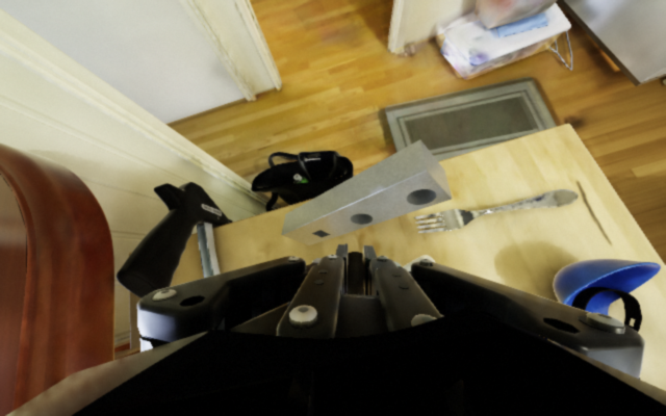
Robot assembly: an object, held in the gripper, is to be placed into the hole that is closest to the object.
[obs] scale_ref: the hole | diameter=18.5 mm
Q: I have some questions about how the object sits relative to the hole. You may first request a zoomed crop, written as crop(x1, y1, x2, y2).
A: crop(280, 190, 420, 330)
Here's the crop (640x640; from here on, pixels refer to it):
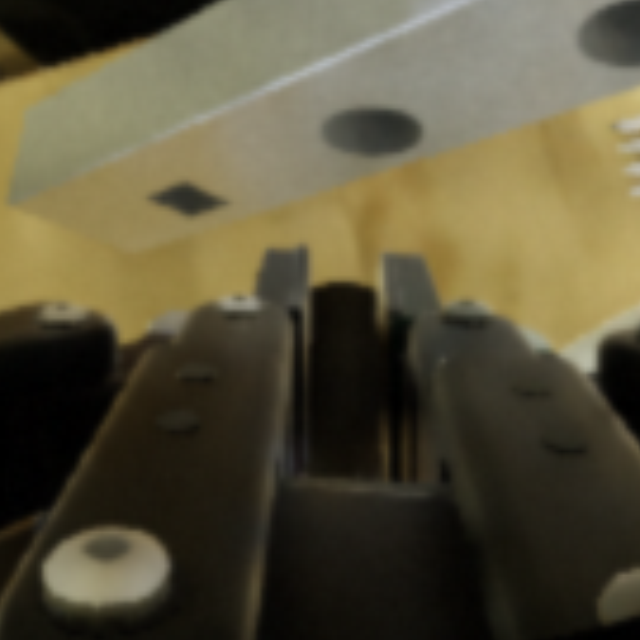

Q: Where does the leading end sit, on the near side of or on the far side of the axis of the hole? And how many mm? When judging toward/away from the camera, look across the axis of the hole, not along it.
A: 3 mm to the near side

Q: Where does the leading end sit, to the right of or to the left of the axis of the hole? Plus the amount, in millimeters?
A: 4 mm left

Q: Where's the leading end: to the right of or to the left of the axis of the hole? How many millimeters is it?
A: 4 mm left
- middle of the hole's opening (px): [371, 132]
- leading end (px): [343, 299]
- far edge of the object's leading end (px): [344, 322]
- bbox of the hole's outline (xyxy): [320, 107, 423, 155]
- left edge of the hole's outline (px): [319, 131]
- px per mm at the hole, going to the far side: 2.6
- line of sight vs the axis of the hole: 62.2°
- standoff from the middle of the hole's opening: 32 mm
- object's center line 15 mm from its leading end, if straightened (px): [341, 396]
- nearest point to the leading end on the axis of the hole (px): [370, 306]
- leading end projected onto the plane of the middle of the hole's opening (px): [347, 125]
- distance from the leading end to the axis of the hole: 5 mm
